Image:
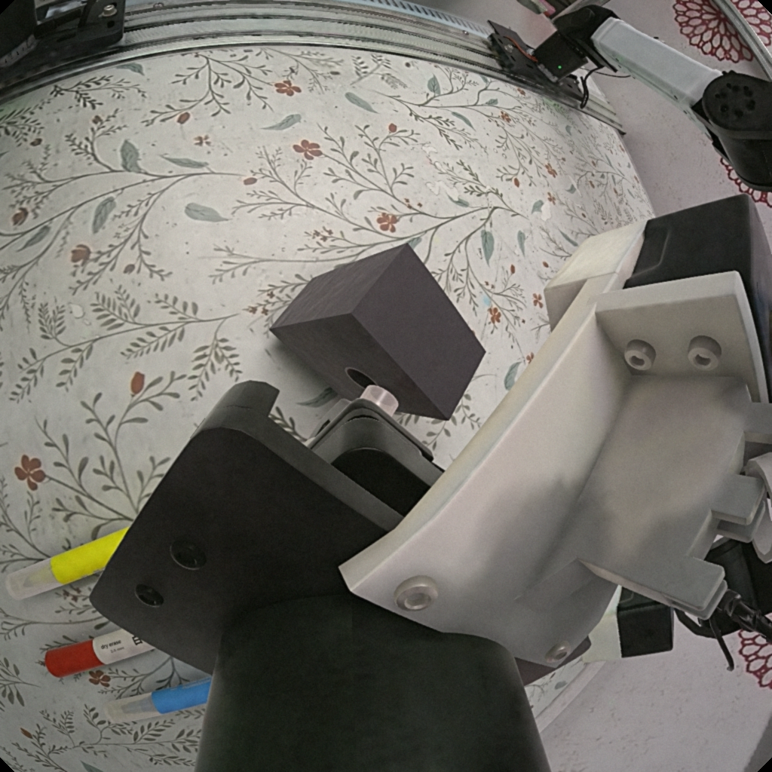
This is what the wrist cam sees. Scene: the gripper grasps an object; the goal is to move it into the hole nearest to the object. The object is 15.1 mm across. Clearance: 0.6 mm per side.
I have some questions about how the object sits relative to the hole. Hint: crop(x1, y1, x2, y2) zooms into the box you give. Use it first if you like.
crop(290, 330, 450, 490)
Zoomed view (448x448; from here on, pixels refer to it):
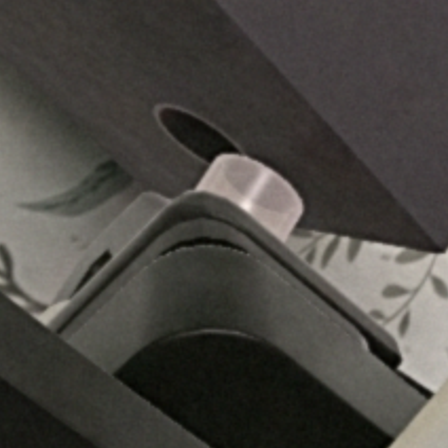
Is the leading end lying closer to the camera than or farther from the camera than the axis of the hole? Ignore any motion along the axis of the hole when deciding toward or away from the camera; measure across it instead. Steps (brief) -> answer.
Leading end at [258, 186], hole at [202, 141]
Gap along the axis ≈ 3.0 mm
Pushed straight in, it lands at [269, 170]
Its miss has a component of 12.7 px closer to the camera
Scale that way ≈ 2.07 px/mm
Offset = 12.7 / 2.07 = 6.1 mm
So: closer
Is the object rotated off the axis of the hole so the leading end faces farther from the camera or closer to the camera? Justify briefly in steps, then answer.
If it were straight, the object would be seen about 72° from end-on
It's seen about 66° from end-on
Its back end leans 72 - 66 = 6° closer to the camera, so its leading end points farther from the camera
So: farther
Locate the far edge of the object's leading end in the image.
[246, 201]
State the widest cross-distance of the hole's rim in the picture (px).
105 px
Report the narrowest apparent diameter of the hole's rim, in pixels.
33 px
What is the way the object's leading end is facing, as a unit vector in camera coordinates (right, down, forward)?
[0.49, -0.76, 0.43]
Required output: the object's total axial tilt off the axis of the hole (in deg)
6 degrees
